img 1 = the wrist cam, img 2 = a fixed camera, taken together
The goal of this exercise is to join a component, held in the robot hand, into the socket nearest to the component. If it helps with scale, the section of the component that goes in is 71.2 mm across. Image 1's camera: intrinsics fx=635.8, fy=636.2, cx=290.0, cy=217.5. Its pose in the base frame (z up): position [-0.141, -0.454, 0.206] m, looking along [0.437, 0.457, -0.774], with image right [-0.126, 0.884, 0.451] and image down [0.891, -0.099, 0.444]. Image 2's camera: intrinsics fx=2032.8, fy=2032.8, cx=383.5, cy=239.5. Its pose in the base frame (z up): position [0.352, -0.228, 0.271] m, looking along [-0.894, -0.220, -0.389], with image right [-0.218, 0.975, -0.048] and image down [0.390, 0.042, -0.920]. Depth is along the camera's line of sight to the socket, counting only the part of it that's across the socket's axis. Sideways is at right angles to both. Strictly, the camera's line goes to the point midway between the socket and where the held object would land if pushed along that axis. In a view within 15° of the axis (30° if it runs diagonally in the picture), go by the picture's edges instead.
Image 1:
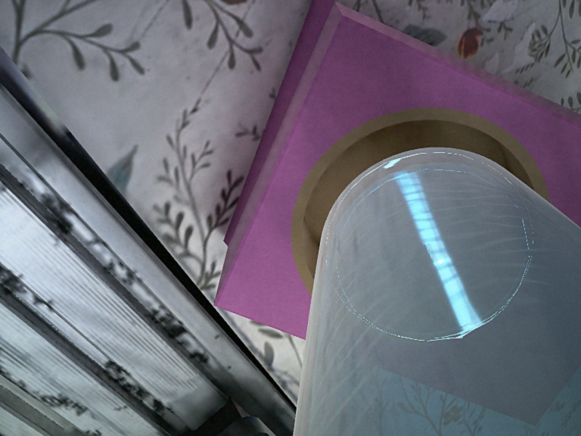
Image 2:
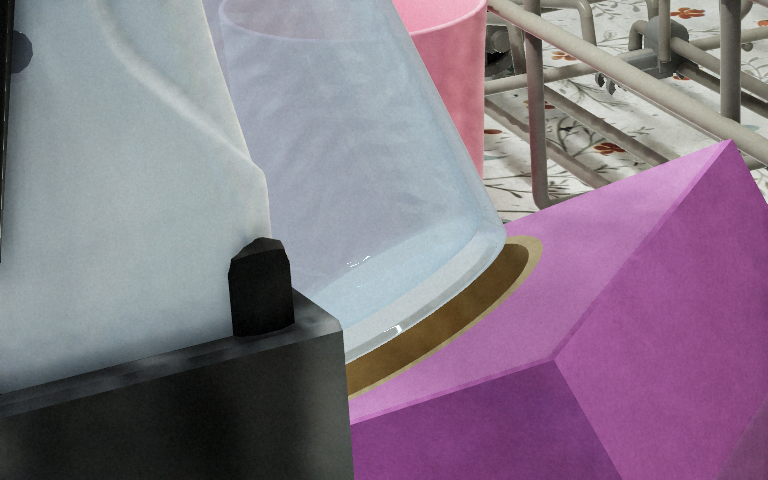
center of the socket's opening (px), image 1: x=419, y=234
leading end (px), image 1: x=428, y=250
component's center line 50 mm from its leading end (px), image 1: x=464, y=342
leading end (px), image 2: x=381, y=310
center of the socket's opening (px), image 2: x=387, y=329
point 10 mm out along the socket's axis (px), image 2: x=365, y=292
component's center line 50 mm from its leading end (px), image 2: x=267, y=120
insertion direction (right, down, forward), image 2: [0.50, 0.85, 0.20]
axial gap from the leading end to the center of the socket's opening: 5.4 mm
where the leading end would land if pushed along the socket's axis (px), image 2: x=393, y=330
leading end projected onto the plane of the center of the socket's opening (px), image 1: x=425, y=243

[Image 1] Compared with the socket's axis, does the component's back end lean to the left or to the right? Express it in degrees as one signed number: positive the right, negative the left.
0

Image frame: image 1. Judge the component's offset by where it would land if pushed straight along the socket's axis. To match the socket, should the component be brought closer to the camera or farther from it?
Closer

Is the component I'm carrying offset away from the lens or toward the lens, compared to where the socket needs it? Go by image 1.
It's offset away from the lens.

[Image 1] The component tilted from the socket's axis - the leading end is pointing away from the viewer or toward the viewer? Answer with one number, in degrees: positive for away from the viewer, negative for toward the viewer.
1

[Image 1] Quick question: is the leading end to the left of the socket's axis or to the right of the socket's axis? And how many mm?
right, 0.6 mm

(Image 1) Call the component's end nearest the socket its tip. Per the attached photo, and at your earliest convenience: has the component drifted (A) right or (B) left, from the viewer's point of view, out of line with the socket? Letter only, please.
A
